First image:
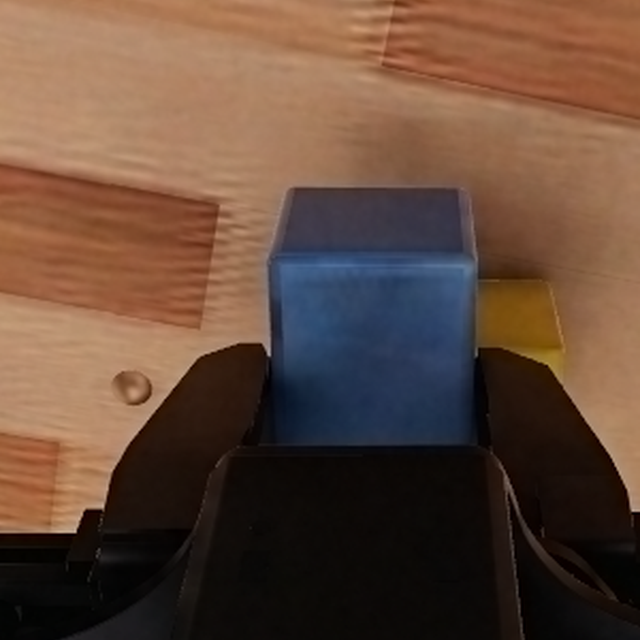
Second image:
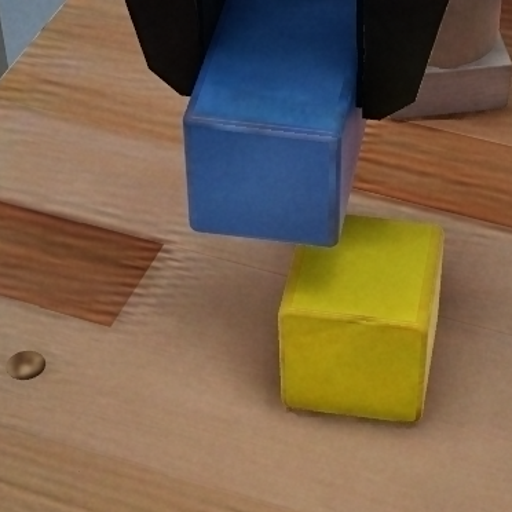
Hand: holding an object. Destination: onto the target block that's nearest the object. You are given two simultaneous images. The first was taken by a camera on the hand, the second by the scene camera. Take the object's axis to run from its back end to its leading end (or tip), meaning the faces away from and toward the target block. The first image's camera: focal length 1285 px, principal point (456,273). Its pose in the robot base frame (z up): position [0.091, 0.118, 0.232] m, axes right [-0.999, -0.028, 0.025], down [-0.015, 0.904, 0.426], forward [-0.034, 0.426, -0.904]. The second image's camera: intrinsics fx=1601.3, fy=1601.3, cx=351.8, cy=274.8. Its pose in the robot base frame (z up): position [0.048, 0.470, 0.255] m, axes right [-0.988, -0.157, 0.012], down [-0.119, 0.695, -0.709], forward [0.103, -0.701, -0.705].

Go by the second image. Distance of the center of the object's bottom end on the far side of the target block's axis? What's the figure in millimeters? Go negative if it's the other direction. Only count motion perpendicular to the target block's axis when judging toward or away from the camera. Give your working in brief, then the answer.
The second image: leading end at (290,143), target block at (363,265)
The first image: leading end at (377,353), target block at (480,421)
Let g be the gap along the axis, d the offset away from the second image's camera, and s the offset to the right in the second image
s ≈ -14.9 mm
In the second image it looks 24.7 mm out along the axis: 0.71 g + 0.7 d + 0.02 s = 24.7
In the first image it looks -12.6 mm out along the axis: 0.53 g - 0.85 d - 0.05 s = -12.6
Solving: g = 12.2 mm, d = 23.3 mm
Final answer: 23.3

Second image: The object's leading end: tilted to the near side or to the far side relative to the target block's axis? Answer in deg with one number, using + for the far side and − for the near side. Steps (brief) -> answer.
If it were straight, the object would be seen about 50° from end-on
It's seen about 50° from end-on
Its back end leans 50 - 50 = 0°
Final answer: 0
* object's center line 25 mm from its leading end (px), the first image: (373,433)
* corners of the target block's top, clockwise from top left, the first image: (401,346), (565,348), (555,491), (400,490)
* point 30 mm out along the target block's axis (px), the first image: (488,519)
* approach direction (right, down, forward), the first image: [-0.02, -0.43, 0.90]
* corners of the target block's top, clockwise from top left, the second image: (305,205), (444,221), (426,329), (277,310)
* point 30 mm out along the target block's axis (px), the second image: (366,150)
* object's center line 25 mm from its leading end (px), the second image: (289,44)
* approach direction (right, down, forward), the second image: [-0.01, 0.71, 0.71]
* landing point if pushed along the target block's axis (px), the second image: (291,187)
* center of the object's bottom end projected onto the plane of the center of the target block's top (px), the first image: (379,320)
